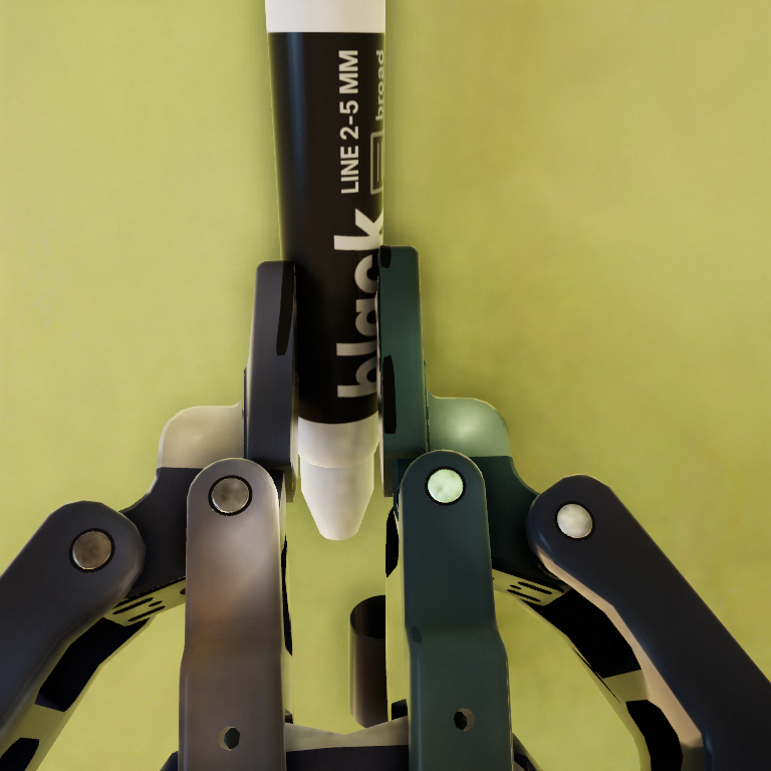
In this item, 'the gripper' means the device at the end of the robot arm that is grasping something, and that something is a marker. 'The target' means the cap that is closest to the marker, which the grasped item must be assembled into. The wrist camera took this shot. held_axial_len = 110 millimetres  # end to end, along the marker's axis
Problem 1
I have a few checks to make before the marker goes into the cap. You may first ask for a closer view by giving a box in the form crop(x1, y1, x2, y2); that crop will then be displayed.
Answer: crop(160, 320, 570, 730)
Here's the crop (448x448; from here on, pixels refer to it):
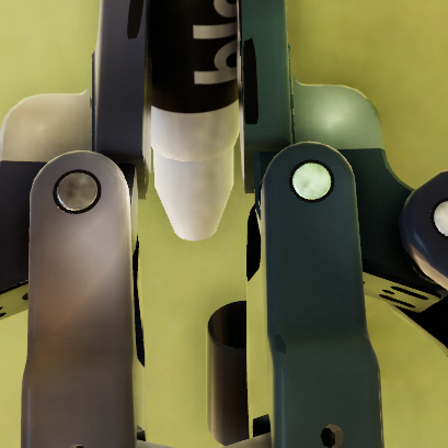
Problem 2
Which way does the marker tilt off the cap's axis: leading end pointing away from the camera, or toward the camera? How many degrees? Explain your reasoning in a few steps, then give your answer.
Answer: If it were straight, the marker would be seen about 59° from end-on
It's seen about 55° from end-on
Its rear end leans 59 - 55 = 4° toward the camera, so its leading end points away from the camera
Answer: Away, 4°
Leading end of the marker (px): x=195, y=228
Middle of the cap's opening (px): x=244, y=324
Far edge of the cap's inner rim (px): x=242, y=301
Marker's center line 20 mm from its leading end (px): x=193, y=134
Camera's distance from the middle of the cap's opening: 17.2 cm
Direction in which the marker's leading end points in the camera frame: [-0.01, 0.91, 0.41]
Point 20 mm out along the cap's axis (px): x=238, y=237
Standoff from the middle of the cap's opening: 22.9 mm
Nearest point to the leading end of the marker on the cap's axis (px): x=237, y=224
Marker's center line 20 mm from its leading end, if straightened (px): x=186, y=131
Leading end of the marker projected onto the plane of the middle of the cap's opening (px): x=205, y=328
